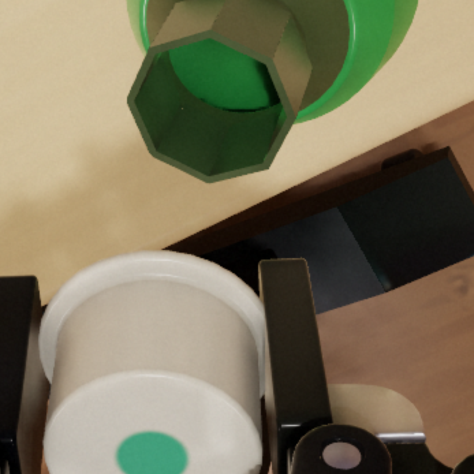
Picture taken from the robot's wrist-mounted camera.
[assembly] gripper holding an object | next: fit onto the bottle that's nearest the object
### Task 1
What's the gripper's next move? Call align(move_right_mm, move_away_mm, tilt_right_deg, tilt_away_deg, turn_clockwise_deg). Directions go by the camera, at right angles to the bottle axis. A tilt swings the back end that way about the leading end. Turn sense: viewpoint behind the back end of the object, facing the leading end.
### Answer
align(-7.1, -18.6, -12, 1, 0)
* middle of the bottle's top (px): [209, 109]
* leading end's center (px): [157, 344]
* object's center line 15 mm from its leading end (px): [153, 414]
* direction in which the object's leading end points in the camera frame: [0.07, -0.52, 0.85]
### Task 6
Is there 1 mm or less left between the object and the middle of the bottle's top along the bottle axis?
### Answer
no
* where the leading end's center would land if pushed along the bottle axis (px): [211, 209]
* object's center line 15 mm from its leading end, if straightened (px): [131, 408]
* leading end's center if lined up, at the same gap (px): [152, 232]
